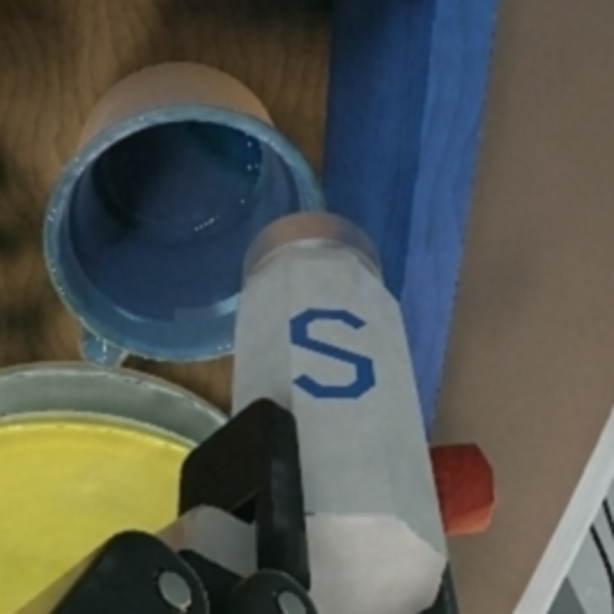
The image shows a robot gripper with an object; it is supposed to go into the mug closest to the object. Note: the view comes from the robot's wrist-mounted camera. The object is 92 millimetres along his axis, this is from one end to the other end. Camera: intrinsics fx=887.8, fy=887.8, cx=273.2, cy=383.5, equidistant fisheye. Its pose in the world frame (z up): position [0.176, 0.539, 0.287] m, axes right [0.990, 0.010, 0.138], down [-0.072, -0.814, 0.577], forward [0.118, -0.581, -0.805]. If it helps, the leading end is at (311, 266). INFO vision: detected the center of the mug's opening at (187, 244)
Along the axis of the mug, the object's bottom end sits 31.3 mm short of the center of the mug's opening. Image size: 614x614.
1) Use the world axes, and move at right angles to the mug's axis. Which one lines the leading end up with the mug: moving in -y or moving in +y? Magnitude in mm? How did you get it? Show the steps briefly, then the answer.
Move right ≈ -28.7 mm, along [0.98, 0.20, 0.00]
Move away from the camera ≈ 2.0 mm, along [0.20, -0.98, 0.00]
y: -28.7 × 0.2 + 2.0 × -0.98 = -7.7 mm
So: 7.7 mm -y

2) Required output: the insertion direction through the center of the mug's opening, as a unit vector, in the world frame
[0.00, 0.00, -1.00]

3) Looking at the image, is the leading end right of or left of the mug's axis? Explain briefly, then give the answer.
Leading end at (311, 266), mug at (187, 244)
Gap along the axis ≈ 31.3 mm
Pushed straight in, it lands at (290, 211)
Its miss has a component of 108.2 px right
Scale that way ≈ 3.77 px/mm
Offset = 108.2 / 3.77 = 28.7 mm
So: right

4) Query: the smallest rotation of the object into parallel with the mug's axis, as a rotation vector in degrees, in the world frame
[-5, 7, 0]

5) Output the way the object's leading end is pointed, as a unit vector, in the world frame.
[0.13, 0.08, -0.99]

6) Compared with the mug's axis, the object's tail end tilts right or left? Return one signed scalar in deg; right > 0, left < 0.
-8

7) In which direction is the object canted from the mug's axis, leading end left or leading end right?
right

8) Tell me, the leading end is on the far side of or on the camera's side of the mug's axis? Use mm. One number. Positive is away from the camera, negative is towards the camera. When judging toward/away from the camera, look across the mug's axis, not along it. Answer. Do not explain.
-2.0

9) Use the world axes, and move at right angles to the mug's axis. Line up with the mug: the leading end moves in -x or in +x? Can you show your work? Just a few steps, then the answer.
Move right ≈ -28.7 mm, along [0.98, 0.20, 0.00]
Move away from the camera ≈ 2.0 mm, along [0.20, -0.98, 0.00]
x: -28.7 × 0.98 + 2.0 × 0.2 = -27.7 mm
So: -x

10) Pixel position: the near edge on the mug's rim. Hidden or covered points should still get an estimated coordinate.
(154, 124)

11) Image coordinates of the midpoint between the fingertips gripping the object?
(319, 489)

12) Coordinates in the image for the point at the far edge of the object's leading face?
(321, 318)

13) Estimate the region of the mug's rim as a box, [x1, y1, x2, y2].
[57, 120, 316, 353]

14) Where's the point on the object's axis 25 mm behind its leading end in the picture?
(316, 330)

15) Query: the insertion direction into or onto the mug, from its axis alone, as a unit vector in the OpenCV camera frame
[-0.14, -0.58, 0.81]

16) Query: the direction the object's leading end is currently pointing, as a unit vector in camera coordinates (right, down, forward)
[-0.01, -0.64, 0.76]

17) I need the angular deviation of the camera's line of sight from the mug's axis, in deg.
26
